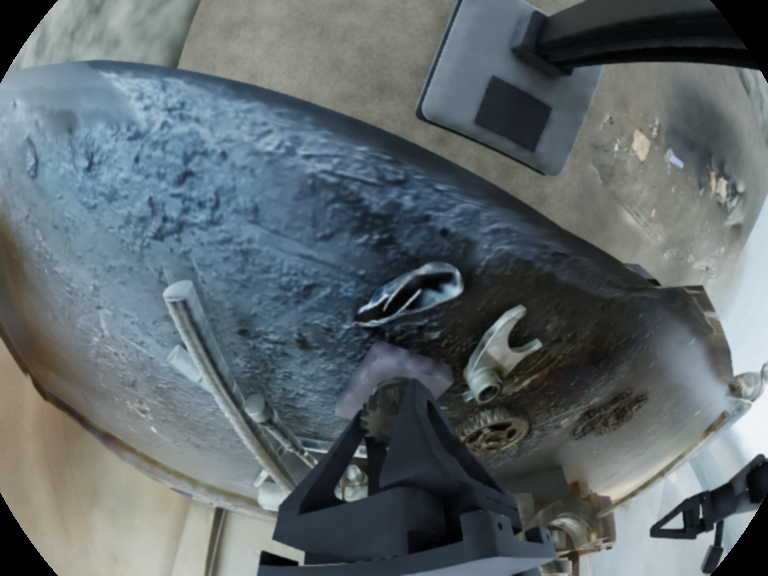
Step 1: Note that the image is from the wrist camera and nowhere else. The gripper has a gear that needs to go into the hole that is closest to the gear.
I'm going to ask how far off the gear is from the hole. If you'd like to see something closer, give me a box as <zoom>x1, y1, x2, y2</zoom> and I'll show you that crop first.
<zoom>320, 330, 420, 430</zoom>
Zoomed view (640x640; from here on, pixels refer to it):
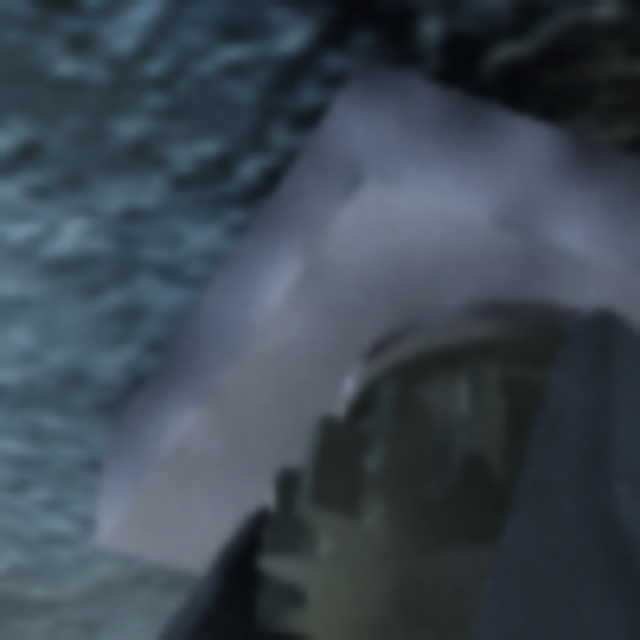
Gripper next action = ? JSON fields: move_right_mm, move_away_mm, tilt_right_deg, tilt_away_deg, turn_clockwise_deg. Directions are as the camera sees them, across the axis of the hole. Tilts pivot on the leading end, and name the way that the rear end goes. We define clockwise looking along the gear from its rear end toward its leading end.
{"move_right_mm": 0.4, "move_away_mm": 6.8, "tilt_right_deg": 4, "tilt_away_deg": 11, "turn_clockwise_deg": 0}
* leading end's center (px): (502, 443)
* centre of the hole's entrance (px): (504, 403)
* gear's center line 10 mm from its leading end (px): (497, 520)
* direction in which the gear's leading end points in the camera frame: [0.08, -0.37, 0.93]
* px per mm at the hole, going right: 10.4
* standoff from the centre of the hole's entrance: 10 mm
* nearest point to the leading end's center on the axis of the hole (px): (508, 485)
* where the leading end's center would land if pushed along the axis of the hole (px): (498, 360)
